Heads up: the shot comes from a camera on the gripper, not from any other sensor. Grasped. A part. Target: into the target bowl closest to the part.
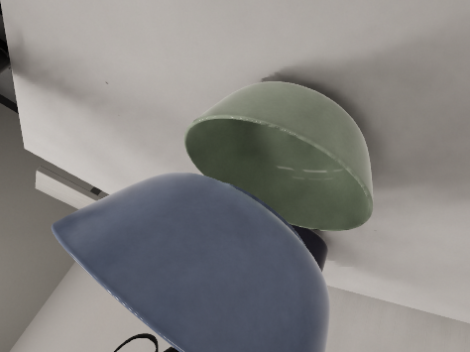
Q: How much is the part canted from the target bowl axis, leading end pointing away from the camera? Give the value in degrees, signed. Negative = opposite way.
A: 4
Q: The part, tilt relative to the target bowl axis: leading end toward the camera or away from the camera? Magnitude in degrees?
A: Away, 4°
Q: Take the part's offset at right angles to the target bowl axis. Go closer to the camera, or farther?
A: Farther.
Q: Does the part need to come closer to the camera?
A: No.
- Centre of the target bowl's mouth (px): [272, 187]
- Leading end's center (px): [256, 224]
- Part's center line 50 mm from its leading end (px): [193, 305]
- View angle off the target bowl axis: 67°
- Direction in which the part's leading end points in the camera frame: [0.55, -0.69, 0.47]
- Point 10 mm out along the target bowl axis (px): [266, 199]
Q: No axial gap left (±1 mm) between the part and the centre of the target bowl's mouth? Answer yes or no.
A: No
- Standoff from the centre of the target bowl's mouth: 33.8 mm
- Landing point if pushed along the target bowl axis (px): [278, 175]
